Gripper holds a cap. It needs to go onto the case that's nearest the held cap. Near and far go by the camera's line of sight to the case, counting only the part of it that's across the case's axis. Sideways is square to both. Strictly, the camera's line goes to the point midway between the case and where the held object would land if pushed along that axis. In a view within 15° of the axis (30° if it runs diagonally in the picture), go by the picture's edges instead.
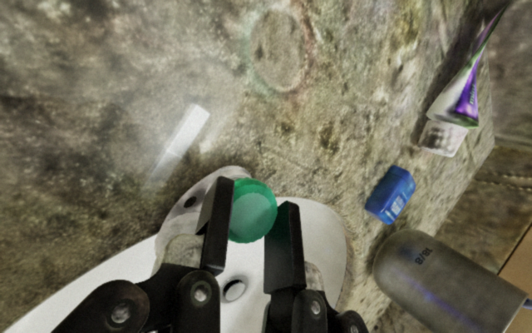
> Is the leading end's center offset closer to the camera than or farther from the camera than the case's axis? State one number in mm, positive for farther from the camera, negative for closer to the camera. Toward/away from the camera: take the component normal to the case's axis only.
3.0

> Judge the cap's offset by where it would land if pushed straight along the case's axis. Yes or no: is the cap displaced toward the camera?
No

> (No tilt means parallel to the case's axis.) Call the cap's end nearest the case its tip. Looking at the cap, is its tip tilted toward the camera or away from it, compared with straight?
away

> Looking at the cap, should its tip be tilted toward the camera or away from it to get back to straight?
toward

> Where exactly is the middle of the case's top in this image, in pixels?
(235, 198)

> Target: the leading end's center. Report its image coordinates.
(243, 208)

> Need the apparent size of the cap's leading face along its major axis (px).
65 px

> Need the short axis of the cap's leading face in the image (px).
57 px

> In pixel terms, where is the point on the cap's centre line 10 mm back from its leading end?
(250, 215)

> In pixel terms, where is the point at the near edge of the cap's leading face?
(223, 185)

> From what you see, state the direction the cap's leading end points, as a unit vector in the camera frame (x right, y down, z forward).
[-0.40, -0.16, 0.90]

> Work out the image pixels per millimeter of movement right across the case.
2.0

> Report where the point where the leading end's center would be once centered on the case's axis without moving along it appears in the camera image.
(240, 204)

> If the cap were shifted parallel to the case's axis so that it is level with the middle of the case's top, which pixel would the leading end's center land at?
(238, 201)

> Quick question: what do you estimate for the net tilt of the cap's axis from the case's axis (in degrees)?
14°
